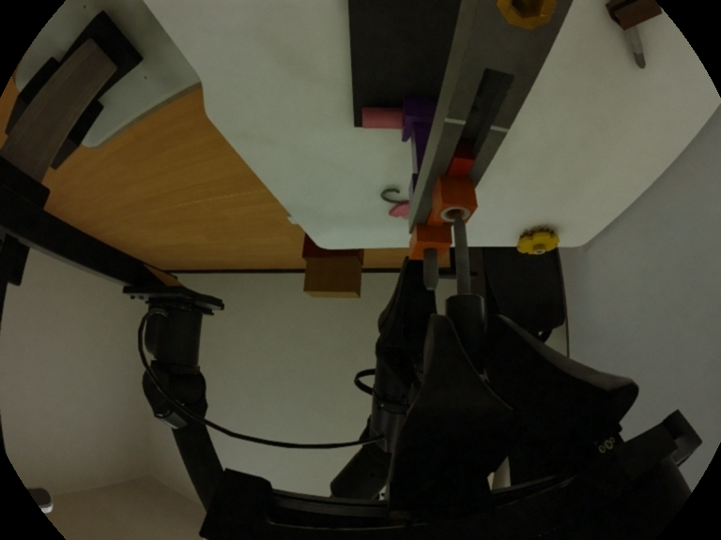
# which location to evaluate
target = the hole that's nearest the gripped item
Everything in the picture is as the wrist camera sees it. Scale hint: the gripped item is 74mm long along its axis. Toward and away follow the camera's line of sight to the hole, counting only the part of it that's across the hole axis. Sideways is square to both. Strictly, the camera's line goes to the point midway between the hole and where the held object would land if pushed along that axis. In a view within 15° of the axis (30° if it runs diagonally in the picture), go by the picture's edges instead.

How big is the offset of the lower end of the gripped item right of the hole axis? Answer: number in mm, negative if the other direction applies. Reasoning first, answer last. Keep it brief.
Leading end at (458, 215), hole at (455, 214)
Gap along the axis ≈ 2.1 mm
Pushed straight in, it lands at (457, 211)
Its miss has a component of 2.9 px right
Scale that way ≈ 2.0 px/mm
Offset = 2.9 / 2.0 = 1.4 mm
Answer: +1.4
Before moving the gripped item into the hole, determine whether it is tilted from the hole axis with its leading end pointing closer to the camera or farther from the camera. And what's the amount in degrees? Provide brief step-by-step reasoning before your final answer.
If it were straight, the gripped item would be seen about 61° from end-on
It's seen about 62° from end-on
Its back end leans 62 - 61 = 1° farther from the camera, so its leading end points closer to the camera
Answer: 1° closer
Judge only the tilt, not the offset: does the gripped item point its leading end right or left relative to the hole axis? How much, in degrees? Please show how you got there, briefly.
Leading end at (458, 215)
50 mm back along its center line: (464, 320)
If it were straight, that would be at (465, 319)
The difference has a component of 0.5 px left
At about 2.29 px/mm, that's 0.5 / 2.29 = 0.2 mm
Its back end leans asin(0.2 / 50) = 0° that way
Answer: 0°
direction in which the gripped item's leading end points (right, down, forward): [0.05, -0.96, 0.29]
